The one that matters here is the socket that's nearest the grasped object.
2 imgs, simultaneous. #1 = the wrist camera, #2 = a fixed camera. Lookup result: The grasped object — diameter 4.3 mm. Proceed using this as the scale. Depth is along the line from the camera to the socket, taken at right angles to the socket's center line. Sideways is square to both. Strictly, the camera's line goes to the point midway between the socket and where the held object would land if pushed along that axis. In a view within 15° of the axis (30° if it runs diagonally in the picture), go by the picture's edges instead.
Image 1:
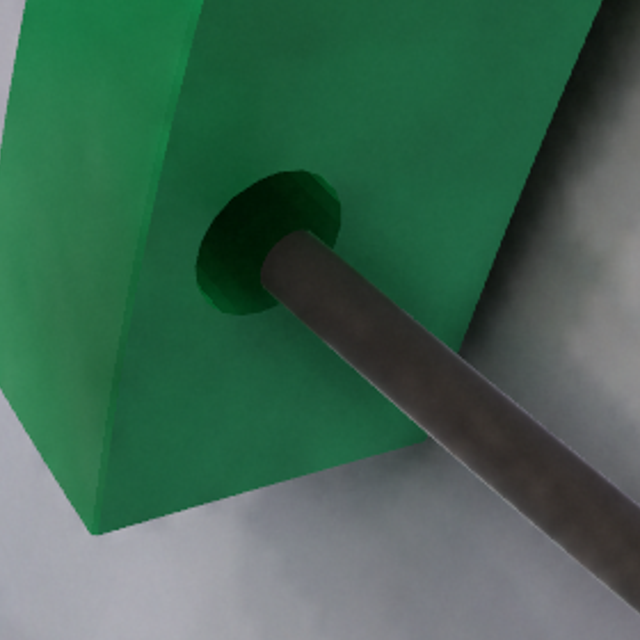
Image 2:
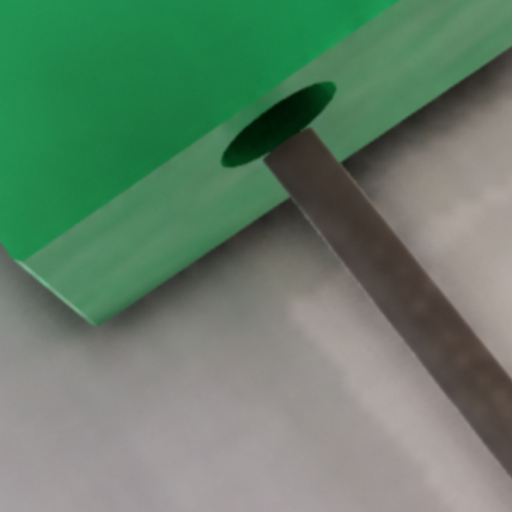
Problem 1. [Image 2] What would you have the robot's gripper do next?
Swing the grasped object's rear end 8° to the near side, pivoting on its leading end. Then guide it straight in.
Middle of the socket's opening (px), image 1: (270, 244)
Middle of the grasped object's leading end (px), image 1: (288, 260)
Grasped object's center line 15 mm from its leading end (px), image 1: (459, 408)
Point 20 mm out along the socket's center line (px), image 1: (467, 454)
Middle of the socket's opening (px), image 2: (278, 125)
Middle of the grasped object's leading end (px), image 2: (287, 144)
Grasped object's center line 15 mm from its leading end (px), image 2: (416, 308)
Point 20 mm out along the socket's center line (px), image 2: (456, 340)
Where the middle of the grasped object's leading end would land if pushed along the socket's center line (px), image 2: (275, 130)
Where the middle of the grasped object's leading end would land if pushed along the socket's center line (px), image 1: (277, 248)

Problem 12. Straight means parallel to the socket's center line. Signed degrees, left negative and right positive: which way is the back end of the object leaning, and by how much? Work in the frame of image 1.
+5°

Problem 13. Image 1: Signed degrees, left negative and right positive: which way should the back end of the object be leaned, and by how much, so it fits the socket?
-5°

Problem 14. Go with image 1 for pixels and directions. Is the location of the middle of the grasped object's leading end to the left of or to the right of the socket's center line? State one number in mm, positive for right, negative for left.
+0.2
